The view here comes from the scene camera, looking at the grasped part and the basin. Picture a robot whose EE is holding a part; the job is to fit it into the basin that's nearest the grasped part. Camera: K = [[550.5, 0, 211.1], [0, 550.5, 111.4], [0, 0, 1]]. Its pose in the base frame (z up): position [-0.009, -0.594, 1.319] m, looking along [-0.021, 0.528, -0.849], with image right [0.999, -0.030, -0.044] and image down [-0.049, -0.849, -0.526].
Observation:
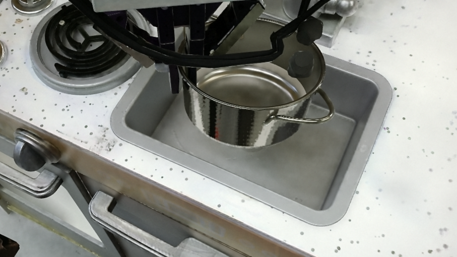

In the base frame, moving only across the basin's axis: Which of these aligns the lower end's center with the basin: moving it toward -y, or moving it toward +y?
+y
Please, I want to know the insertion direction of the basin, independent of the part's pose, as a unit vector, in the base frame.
[0.00, 0.00, -1.00]
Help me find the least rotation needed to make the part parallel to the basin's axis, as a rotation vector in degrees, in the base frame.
[14, -6, 0]
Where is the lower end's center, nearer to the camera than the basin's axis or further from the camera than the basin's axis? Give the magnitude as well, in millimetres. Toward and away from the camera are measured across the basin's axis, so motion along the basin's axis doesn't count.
nearer, 25 mm
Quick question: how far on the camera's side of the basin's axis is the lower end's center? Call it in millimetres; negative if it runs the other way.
25
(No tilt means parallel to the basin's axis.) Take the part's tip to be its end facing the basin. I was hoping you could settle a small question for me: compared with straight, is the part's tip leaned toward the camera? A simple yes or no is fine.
Yes
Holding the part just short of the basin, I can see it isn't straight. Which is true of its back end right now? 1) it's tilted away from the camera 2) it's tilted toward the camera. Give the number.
1
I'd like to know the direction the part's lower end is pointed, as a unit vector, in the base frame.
[-0.10, -0.24, -0.97]
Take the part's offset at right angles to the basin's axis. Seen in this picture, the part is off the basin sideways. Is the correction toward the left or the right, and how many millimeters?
Toward the right, 7 mm
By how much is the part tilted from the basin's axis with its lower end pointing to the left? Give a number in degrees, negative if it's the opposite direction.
4.8
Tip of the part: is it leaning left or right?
Left.
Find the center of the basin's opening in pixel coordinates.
(252, 103)
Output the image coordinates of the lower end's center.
(244, 108)
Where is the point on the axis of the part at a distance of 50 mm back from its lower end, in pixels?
(250, 68)
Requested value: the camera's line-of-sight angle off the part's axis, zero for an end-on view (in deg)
46.6 degrees
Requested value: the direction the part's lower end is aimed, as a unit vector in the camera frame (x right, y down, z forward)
[-0.06, 0.72, 0.70]
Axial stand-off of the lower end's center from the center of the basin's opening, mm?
30 mm
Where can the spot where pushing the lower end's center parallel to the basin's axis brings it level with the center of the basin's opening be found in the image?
(244, 124)
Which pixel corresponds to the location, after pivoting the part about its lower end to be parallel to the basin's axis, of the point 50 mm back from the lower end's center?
(245, 78)
